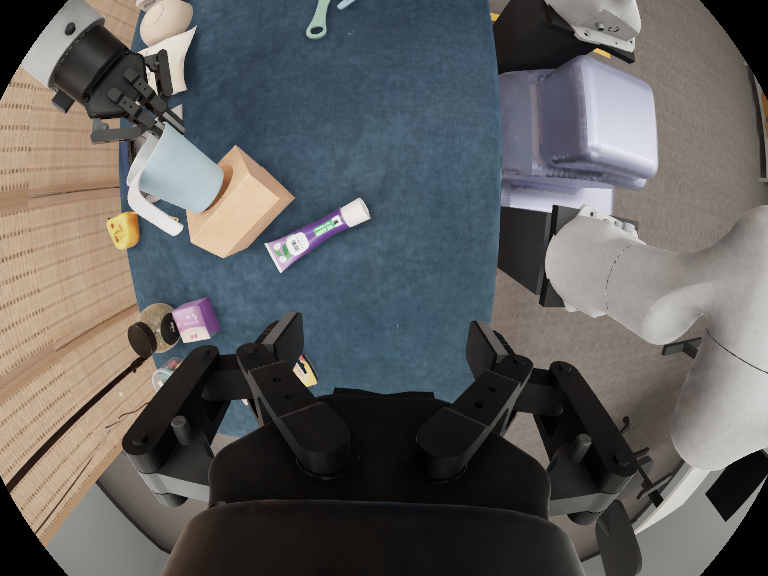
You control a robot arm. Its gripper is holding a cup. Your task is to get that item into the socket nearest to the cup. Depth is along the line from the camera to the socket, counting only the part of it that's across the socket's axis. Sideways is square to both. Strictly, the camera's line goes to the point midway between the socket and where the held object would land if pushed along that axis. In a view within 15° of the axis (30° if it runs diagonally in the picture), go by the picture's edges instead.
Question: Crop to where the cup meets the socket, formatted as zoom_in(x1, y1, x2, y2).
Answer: zoom_in(110, 110, 270, 270)
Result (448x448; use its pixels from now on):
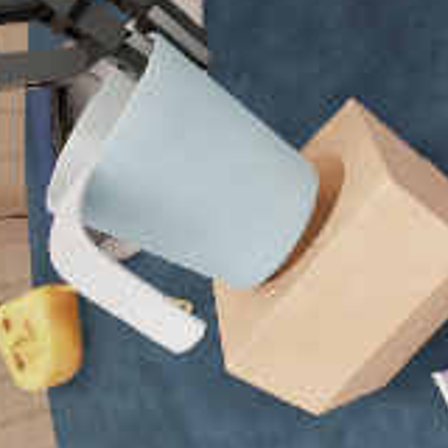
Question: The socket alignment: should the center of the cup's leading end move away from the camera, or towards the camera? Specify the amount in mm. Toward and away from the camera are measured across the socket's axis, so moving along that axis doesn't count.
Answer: Can't tell exactly from this view: probably between 0.0 mm and 14.0 mm away. A closer look or another angle would help.
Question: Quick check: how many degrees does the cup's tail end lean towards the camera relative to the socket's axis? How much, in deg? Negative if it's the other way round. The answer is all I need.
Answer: 2
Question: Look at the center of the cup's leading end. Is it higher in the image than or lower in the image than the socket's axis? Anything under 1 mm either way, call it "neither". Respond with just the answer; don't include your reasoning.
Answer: lower
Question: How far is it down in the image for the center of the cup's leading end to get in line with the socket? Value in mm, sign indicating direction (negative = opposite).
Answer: -8.4
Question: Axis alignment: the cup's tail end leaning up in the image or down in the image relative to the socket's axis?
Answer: down
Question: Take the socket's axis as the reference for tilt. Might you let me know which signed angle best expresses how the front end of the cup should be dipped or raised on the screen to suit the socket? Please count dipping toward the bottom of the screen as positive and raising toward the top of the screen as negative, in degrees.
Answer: +2°
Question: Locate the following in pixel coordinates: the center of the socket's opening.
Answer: (292, 216)
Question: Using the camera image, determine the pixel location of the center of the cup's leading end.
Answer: (273, 226)
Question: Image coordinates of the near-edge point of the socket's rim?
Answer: (319, 234)
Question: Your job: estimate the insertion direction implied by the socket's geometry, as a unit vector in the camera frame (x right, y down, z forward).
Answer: [0.36, 0.28, 0.89]
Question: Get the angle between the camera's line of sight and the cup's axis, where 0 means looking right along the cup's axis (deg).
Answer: 65°
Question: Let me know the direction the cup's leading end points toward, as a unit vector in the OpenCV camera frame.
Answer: [0.36, 0.24, 0.90]
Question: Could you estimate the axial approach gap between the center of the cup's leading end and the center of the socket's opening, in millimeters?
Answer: 8.3 mm
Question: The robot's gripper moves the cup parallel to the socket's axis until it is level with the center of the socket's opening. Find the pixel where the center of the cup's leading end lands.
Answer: (286, 234)
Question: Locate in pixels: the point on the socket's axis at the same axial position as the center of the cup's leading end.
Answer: (280, 208)
